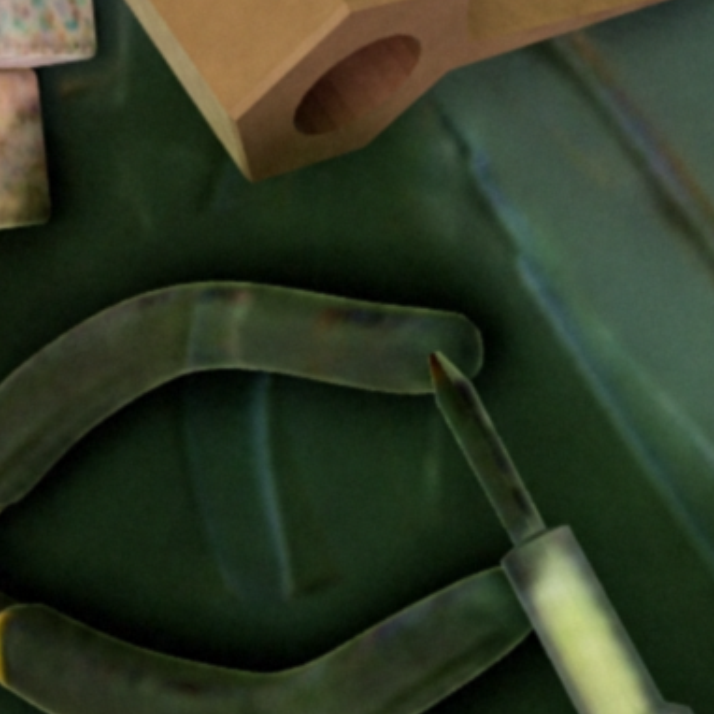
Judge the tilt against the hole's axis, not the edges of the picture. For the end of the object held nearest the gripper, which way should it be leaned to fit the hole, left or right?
right
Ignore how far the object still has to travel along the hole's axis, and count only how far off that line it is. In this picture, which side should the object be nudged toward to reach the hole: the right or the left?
It should be nudged toward the right.
